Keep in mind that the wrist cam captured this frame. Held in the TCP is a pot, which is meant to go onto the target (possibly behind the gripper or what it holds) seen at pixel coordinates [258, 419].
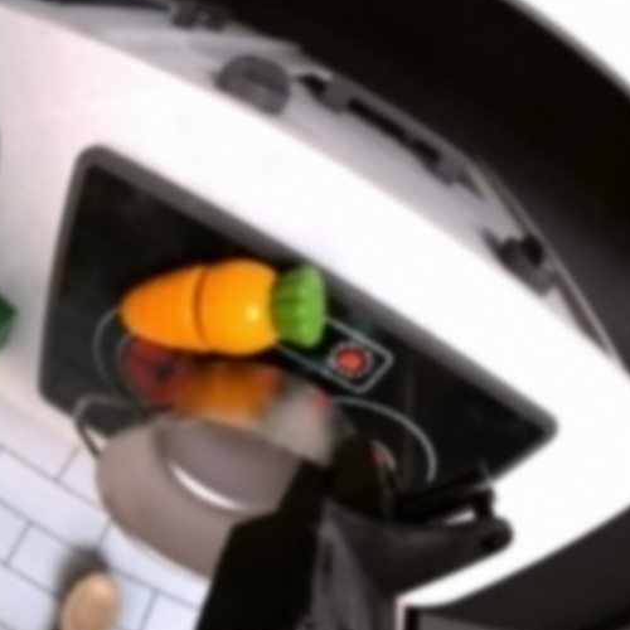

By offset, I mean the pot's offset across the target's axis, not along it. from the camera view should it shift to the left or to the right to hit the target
to the left
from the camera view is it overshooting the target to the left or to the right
to the right
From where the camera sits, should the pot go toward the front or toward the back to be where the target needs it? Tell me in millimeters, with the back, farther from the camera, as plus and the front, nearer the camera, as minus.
+9 mm
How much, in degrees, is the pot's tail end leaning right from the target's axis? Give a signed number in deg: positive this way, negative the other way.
1
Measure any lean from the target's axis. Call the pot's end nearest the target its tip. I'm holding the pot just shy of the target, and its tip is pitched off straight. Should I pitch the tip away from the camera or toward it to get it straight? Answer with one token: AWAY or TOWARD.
TOWARD
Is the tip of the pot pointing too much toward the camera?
No
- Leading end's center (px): [253, 445]
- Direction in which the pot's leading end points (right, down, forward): [0.13, -0.52, 0.84]
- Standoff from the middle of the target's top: 25 mm
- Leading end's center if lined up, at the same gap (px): [246, 453]
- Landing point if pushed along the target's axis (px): [265, 410]
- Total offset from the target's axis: 9 mm
